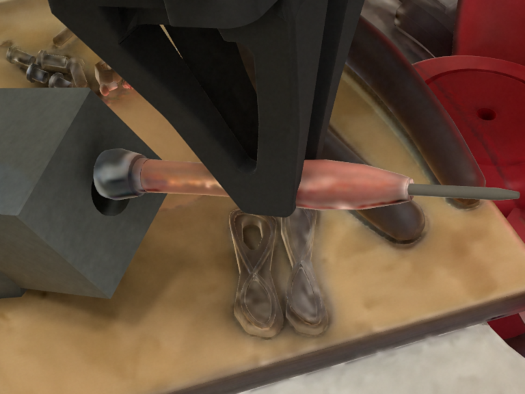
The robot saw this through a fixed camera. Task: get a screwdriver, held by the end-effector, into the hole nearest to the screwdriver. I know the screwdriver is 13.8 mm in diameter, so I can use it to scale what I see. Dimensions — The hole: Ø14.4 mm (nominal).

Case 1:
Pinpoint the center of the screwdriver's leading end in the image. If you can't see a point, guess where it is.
[101, 173]
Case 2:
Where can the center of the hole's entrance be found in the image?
[111, 189]
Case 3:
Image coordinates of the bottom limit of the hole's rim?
[110, 216]
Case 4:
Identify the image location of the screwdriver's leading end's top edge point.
[103, 151]
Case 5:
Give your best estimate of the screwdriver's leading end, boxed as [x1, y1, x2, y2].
[88, 151, 114, 195]
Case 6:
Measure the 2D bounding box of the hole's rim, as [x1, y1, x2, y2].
[91, 163, 131, 216]
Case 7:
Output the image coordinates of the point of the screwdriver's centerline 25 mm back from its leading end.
[179, 177]
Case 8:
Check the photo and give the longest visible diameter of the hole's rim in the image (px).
53
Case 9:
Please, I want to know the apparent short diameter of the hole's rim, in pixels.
40
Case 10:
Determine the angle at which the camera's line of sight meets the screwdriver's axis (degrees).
55
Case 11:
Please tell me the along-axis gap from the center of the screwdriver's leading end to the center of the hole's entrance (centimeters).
0.37
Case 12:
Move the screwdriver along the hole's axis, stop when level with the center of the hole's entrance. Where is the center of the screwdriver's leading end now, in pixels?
[92, 172]
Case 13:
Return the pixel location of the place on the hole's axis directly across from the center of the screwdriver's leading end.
[120, 190]
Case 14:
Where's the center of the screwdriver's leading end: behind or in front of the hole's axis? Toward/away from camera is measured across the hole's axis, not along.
In front
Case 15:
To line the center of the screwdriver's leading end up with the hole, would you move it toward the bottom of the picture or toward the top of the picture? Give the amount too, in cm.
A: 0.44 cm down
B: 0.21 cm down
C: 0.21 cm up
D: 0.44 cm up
A
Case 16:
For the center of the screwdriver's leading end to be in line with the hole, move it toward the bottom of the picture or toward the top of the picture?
Down
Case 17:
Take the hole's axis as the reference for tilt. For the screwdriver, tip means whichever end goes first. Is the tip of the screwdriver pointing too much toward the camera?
Yes
